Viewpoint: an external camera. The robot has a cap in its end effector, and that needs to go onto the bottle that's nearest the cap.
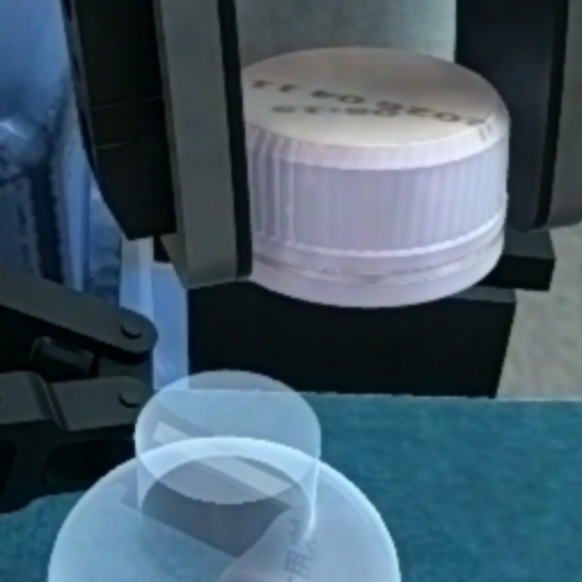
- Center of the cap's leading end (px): (359, 231)
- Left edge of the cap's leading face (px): (215, 230)
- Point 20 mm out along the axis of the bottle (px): (229, 316)
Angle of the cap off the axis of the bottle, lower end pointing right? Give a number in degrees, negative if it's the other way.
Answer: 3
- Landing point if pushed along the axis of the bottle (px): (338, 436)
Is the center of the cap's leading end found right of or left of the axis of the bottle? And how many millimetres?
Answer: 14.8 mm right
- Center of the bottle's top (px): (227, 432)
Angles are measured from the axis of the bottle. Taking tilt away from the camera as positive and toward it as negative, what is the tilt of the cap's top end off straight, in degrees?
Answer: +6°
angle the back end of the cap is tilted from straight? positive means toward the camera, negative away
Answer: -6°
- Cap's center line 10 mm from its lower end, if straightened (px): (365, 155)
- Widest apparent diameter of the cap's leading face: 286 px
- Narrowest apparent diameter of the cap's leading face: 138 px
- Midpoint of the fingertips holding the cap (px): (363, 168)
